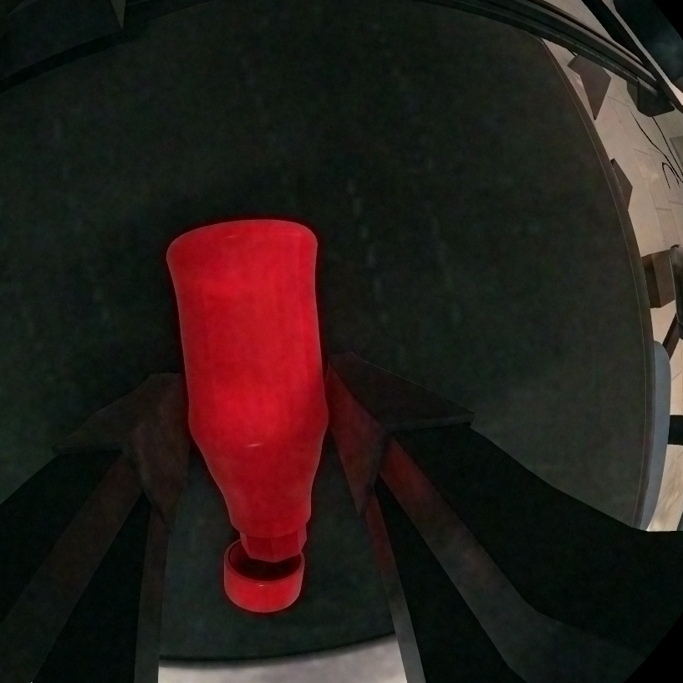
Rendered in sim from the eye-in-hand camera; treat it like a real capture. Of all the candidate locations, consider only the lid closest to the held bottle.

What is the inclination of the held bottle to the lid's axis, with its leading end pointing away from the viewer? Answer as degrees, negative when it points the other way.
1
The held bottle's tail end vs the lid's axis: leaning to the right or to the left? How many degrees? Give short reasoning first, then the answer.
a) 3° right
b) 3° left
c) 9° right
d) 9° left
Leading end at (274,542)
50 mm back along its center line: (250,340)
If it were straight, that would be at (288,339)
The difference has a component of 37.8 px to the left
At about 4.94 px/mm, that's 37.8 / 4.94 = 7.7 mm
Its tail end leans asin(7.7 / 50) = 9° that way, so its leading end points to the right
Answer: d
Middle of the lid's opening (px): (264,556)
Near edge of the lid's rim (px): (262,579)
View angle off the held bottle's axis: 51°
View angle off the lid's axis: 49°
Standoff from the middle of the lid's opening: 5.2 mm
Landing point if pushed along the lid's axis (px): (272,557)
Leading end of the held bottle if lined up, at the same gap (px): (265,541)
